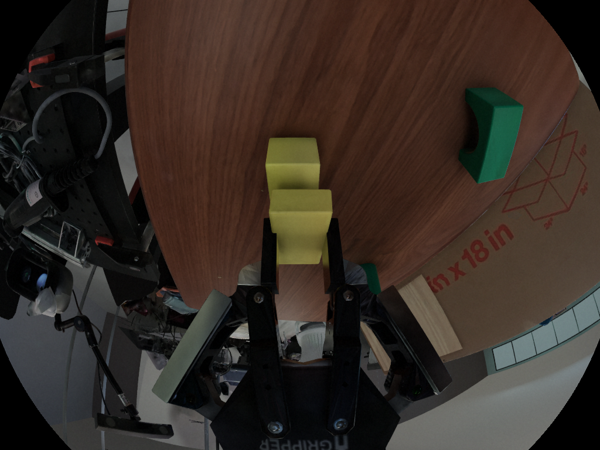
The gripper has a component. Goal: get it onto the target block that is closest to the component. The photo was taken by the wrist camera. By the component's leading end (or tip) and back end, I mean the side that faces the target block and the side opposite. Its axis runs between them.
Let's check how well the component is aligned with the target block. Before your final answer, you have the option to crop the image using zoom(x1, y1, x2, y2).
zoom(230, 150, 370, 290)
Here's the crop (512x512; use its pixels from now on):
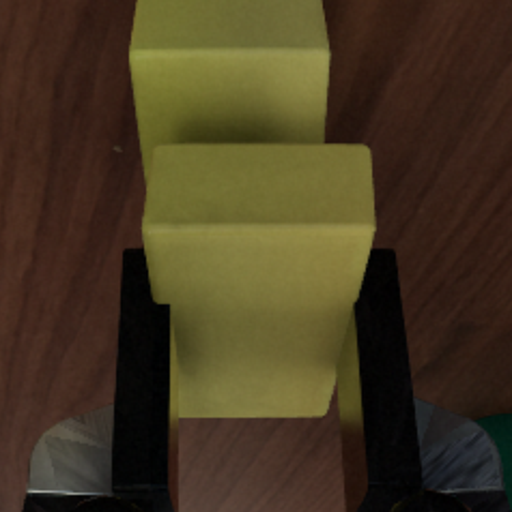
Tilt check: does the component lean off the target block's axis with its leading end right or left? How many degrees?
0°
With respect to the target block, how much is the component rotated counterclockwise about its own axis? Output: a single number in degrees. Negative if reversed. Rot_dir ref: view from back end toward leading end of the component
0
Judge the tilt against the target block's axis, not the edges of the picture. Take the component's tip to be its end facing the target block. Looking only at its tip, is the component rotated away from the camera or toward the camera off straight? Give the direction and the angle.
Toward the camera, 7°
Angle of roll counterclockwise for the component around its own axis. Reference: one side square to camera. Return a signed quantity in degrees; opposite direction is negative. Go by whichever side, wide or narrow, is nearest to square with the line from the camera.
-2
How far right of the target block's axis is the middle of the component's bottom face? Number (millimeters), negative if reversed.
+3.2
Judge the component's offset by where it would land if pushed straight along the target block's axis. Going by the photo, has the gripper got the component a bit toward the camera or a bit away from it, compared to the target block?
A bit away from the camera, 20.6 mm.
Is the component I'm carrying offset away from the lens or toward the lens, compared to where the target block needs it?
It's offset away from the lens.
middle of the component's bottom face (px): (256, 264)
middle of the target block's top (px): (231, 131)
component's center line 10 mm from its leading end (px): (257, 318)
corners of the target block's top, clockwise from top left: (126, 53), (335, 51), (320, 198), (143, 200)
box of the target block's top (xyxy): [126, 51, 335, 200]
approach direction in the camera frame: [-0.03, -0.78, 0.63]
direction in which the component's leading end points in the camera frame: [-0.02, -0.85, 0.53]
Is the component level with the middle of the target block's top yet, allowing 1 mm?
no
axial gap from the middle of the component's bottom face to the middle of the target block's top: 9.0 mm
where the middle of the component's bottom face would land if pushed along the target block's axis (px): (254, 223)
